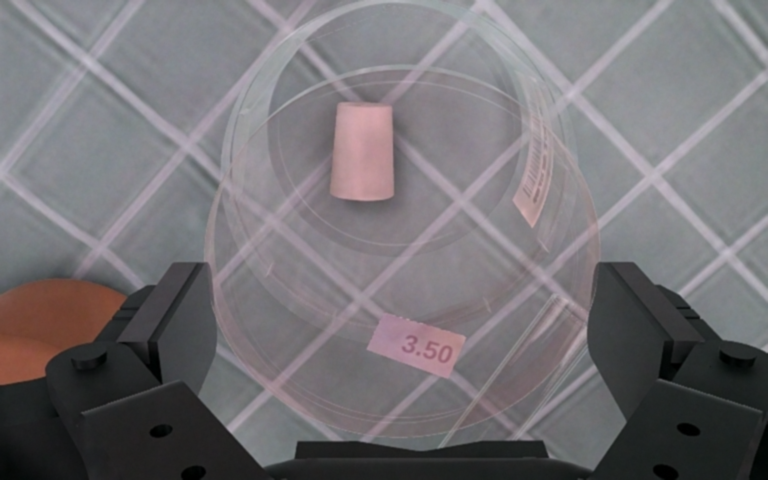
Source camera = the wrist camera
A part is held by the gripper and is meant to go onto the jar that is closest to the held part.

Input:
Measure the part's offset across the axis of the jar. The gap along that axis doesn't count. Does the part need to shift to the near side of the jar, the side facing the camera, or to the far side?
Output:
near
